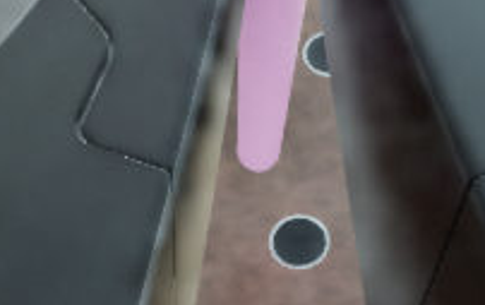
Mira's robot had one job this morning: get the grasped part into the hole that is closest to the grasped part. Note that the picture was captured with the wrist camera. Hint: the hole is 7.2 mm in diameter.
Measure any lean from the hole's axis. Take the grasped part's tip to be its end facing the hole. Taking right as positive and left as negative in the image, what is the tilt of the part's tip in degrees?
-6°
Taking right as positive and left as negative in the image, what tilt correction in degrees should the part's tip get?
6°
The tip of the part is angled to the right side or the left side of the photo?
It is angled to the left side.
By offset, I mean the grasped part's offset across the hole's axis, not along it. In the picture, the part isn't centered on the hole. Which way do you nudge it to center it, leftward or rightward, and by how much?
Rightward, 4.3 mm
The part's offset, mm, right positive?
-4.3 mm
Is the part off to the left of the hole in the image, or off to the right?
It's off to the left.
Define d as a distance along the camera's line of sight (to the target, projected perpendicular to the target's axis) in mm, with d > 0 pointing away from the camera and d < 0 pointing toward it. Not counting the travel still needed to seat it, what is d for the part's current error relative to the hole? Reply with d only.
6.3
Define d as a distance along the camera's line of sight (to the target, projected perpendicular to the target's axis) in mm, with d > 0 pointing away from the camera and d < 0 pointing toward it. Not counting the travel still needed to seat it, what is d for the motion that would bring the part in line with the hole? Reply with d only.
-6.3
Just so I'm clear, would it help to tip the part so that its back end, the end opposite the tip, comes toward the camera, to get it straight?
No
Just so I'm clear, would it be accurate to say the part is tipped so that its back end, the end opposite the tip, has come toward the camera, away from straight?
Yes
